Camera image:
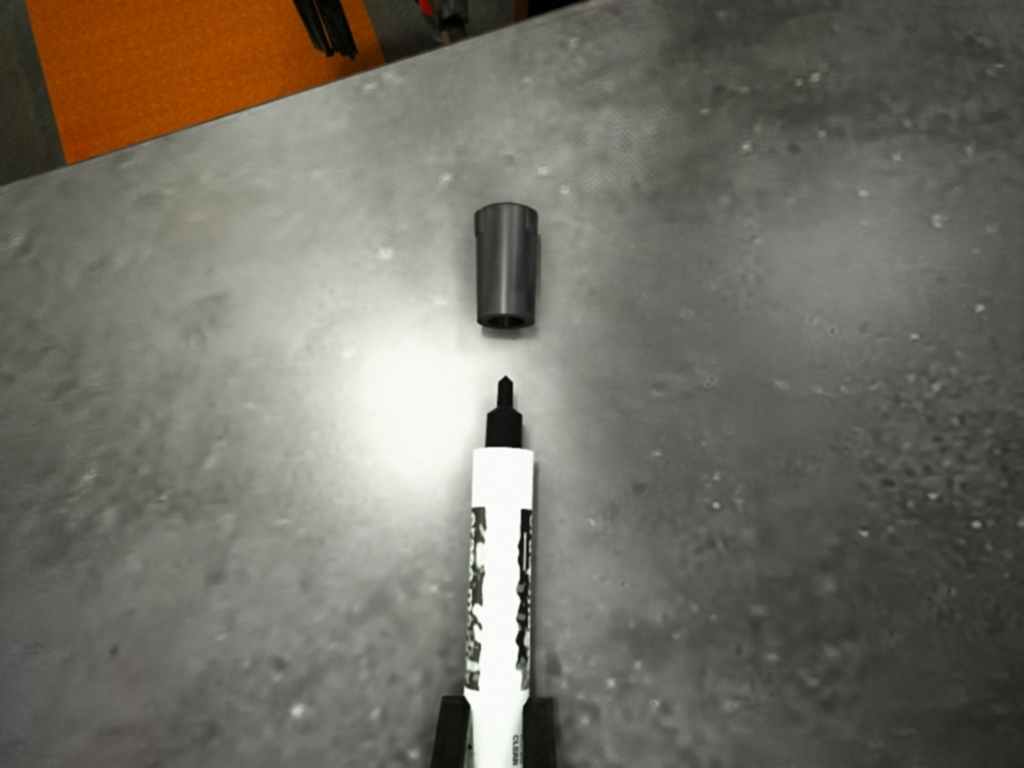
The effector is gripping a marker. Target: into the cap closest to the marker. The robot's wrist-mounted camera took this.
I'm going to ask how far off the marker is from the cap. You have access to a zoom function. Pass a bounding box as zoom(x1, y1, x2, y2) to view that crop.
zoom(380, 270, 640, 530)
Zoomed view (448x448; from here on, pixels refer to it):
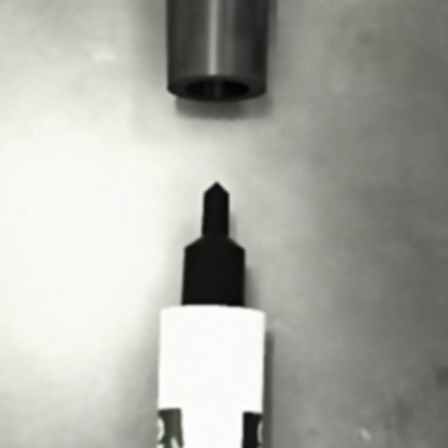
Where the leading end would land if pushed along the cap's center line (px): x=217, y=86
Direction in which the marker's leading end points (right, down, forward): [0.03, -0.97, 0.24]
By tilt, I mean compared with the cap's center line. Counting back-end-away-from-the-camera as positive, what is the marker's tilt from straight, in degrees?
-3 degrees
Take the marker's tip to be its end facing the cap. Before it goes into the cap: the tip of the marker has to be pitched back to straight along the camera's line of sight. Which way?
Toward the lens
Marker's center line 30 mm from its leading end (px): x=211, y=372
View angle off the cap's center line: 74°
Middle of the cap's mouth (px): x=217, y=89
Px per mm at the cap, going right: 6.2
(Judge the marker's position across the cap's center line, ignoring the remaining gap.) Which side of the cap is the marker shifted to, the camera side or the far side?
The camera side, 1.6 mm.
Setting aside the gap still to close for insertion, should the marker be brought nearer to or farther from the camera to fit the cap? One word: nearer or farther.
farther
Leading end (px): x=216, y=181
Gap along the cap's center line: 15.5 mm
